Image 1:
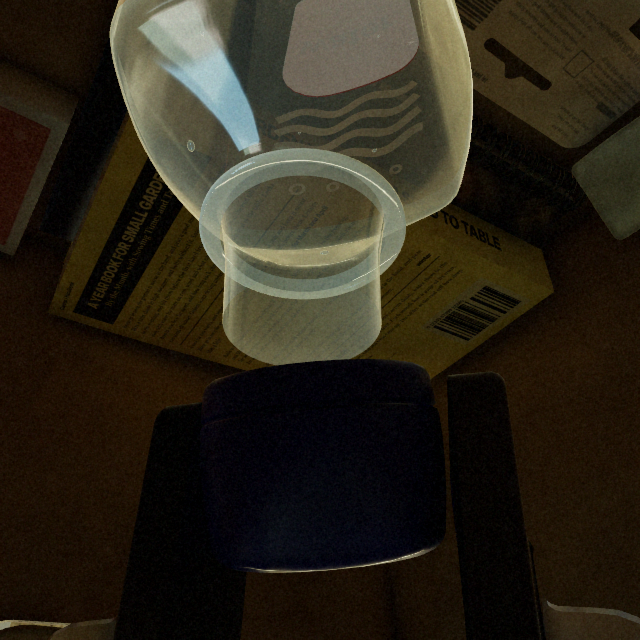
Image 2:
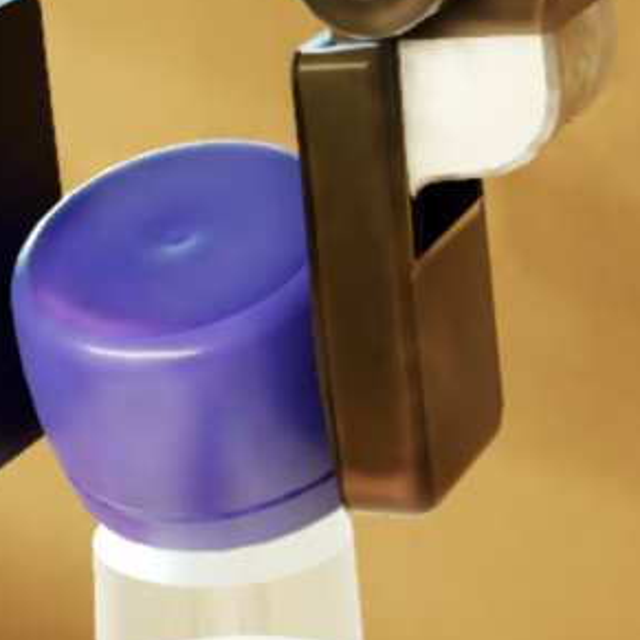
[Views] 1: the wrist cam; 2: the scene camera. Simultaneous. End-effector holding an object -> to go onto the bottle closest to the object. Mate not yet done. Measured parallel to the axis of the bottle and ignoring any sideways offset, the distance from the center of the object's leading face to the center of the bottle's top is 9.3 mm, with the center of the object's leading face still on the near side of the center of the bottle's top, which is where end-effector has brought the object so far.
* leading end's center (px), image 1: [316, 380]
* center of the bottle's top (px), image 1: [302, 327]
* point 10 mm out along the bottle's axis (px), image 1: [301, 387]
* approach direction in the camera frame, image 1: [-0.01, -0.81, 0.59]
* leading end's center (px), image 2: [238, 434]
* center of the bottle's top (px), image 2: [222, 531]
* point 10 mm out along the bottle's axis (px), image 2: [215, 425]
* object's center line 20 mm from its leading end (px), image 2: [182, 255]
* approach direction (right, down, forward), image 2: [0.07, 0.94, 0.32]
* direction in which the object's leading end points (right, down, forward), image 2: [0.24, 0.75, 0.61]
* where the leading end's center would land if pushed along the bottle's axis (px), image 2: [244, 533]
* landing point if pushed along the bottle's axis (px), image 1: [315, 324]
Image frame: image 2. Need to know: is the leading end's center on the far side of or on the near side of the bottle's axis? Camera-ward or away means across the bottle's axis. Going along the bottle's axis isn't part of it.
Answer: near side
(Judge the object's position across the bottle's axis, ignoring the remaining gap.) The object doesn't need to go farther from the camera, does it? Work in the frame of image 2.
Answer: Yes, it does.
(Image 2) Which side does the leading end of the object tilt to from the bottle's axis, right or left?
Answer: right
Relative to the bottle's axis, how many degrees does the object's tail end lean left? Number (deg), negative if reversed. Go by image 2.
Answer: 10
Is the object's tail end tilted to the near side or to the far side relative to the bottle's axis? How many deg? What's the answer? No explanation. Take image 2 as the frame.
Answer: near side, 20 degrees
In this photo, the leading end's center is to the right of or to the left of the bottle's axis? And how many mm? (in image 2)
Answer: right, 2 mm
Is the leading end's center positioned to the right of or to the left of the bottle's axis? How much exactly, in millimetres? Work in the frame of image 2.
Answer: right, 2 mm
